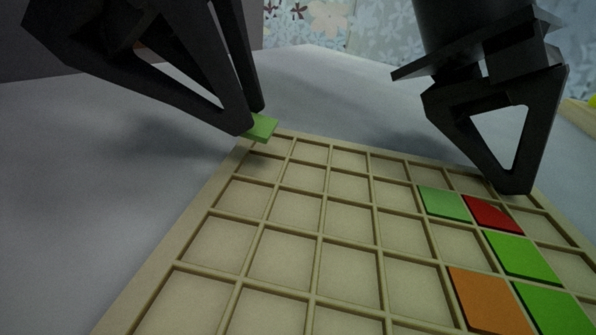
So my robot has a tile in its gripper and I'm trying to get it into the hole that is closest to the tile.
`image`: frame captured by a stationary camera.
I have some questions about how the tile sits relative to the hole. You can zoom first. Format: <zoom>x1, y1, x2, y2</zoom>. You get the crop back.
<zoom>200, 110, 310, 220</zoom>
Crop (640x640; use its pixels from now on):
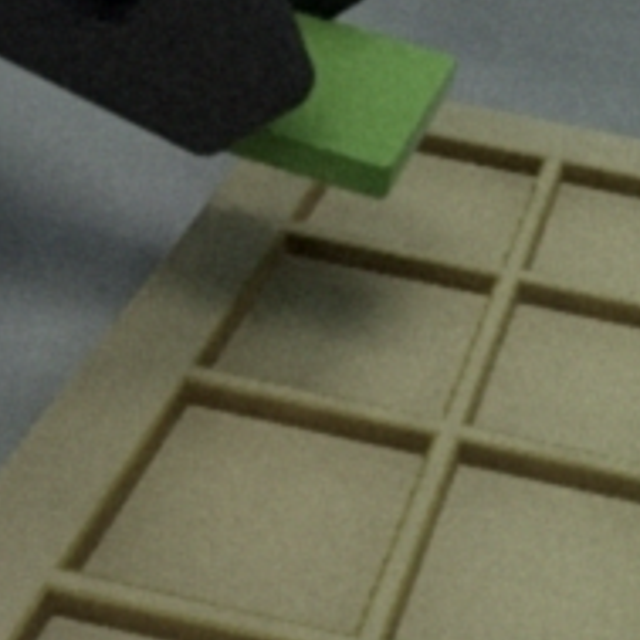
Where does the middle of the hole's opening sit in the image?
(357, 316)
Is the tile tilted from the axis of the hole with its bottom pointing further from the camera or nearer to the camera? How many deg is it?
further, 2.0°
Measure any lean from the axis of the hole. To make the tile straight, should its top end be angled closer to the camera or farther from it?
It should be angled farther from the camera.
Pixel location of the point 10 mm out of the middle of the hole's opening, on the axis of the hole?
(360, 241)
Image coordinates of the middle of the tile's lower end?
(303, 105)
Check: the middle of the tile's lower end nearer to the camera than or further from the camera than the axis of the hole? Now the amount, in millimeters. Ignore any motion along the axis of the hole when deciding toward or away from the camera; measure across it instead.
further, 3.9 mm
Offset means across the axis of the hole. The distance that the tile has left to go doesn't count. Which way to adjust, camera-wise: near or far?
Near.
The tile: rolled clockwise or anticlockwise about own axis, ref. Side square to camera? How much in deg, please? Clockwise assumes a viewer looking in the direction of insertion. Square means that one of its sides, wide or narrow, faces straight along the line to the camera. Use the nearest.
clockwise, 16.2°
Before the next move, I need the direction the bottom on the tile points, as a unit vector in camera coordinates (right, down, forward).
[-0.23, 0.76, 0.60]
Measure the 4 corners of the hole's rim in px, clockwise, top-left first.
(285, 230), (497, 275), (441, 417), (197, 363)
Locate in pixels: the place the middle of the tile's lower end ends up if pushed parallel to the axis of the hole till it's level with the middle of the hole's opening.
(300, 294)
